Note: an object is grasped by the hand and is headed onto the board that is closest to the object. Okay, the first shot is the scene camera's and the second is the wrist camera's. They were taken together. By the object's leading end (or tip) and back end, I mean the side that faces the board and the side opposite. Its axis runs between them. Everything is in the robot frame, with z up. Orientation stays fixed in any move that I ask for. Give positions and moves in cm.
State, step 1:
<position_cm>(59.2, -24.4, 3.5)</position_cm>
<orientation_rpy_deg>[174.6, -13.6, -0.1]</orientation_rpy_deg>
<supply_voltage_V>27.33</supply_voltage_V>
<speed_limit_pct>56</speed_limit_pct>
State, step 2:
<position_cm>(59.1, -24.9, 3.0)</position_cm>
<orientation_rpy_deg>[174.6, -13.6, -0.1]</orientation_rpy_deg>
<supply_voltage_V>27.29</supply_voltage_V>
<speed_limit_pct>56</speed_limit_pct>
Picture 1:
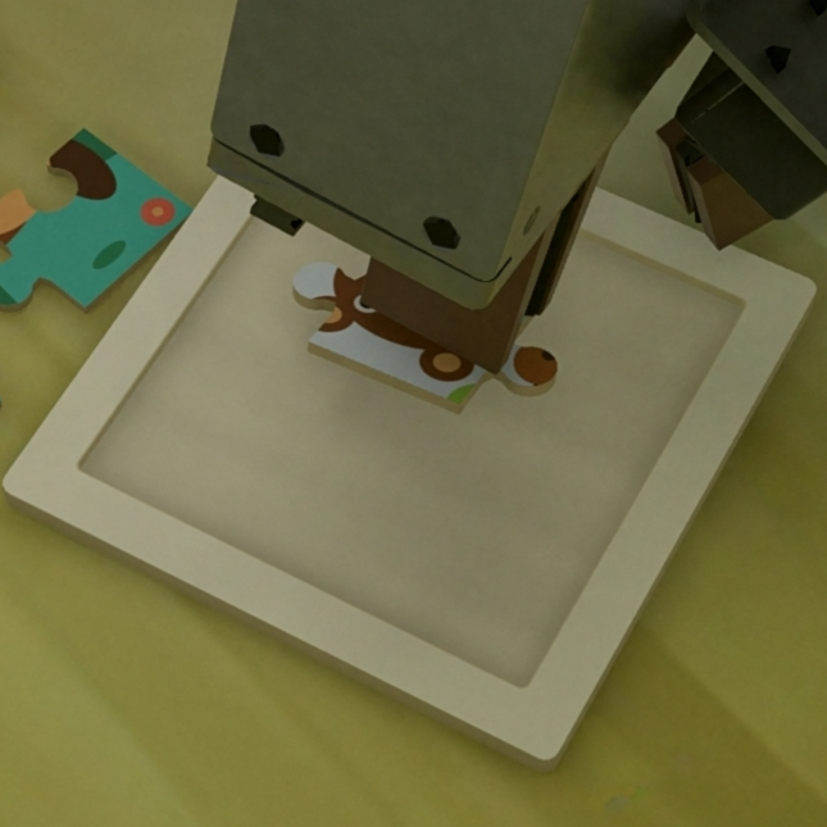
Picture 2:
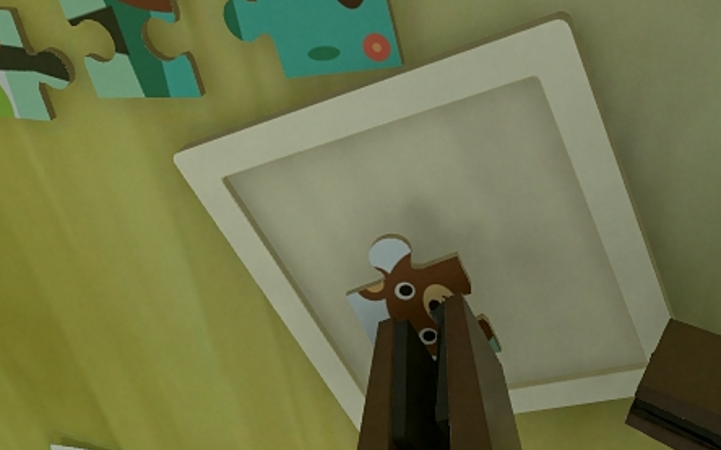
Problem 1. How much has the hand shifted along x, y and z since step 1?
(-0.1, -0.5, -0.5)
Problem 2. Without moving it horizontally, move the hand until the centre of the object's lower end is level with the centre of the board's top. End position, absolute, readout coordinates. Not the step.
(59.1, -24.9, 1.1)
